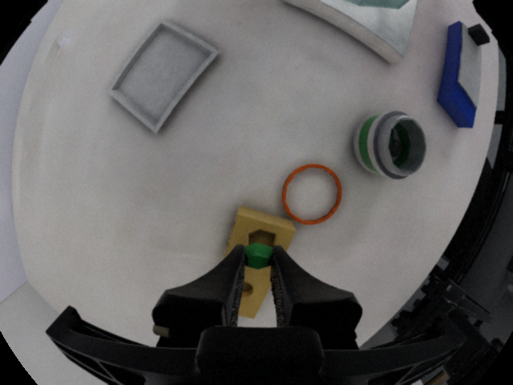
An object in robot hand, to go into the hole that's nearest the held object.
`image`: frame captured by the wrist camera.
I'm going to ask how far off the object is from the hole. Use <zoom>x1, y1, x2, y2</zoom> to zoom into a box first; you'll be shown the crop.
<zoom>230, 180, 330, 280</zoom>
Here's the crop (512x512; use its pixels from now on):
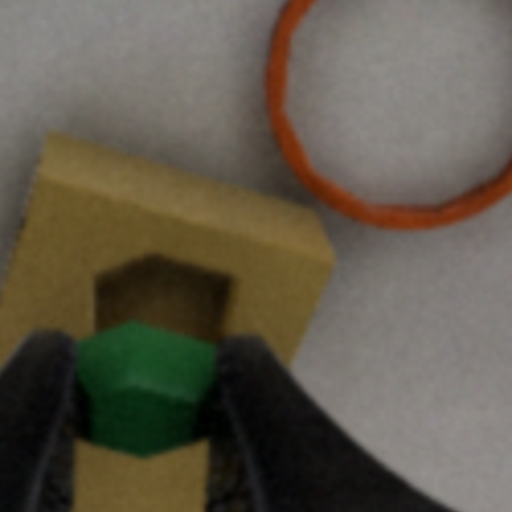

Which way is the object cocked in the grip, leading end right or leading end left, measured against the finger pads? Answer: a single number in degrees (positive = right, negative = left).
0

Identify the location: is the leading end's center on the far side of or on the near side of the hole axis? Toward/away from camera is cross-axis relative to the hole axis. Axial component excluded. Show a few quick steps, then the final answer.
Leading end at [141, 368], hole at [160, 316]
Gap along the axis ≈ 25.2 mm
Pushed straight in, it lands at [141, 282]
Its miss has a component of 34.1 px to the near side
Scale that way ≈ 5.89 px/mm
Offset = 34.1 / 5.89 = 5.8 mm
Final answer: near side

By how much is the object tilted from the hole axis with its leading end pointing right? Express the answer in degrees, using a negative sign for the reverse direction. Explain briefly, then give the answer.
Leading end at [141, 368]
10 mm back along its center line: [141, 409]
If it were straight, that would be at [141, 411]
The difference has a component of 0.8 px left
At about 8.48 px/mm, that's 0.8 / 8.48 = 0.1 mm
Its rear end leans asin(0.1 / 10) = 1° that way, so its leading end points right
Final answer: 1

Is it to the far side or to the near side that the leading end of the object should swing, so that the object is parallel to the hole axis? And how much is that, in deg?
1 degree to the near side
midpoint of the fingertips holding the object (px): [144, 397]
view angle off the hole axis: 28 degrees
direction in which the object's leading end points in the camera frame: [0.01, -0.22, 0.97]
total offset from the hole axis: 6.4 mm
